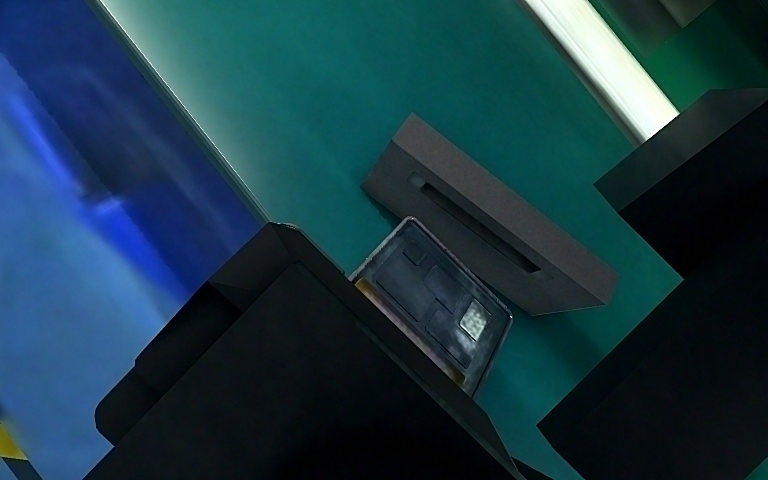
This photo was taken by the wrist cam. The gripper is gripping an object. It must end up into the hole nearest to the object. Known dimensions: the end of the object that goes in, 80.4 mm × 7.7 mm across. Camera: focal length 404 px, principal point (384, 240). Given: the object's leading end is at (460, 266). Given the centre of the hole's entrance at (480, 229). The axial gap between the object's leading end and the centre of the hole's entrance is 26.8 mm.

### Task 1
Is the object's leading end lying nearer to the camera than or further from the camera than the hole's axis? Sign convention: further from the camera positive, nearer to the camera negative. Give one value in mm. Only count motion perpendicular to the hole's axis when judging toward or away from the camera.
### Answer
0.3

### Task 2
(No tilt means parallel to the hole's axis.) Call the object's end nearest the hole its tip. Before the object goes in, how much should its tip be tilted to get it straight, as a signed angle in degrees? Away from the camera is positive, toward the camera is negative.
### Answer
-19°

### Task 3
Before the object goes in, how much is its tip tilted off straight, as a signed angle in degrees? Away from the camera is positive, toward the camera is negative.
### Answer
+19°
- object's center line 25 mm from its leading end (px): (440, 296)
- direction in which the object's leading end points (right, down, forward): [0.53, -0.55, 0.64]
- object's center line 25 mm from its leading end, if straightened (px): (439, 304)
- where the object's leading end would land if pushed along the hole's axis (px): (480, 229)
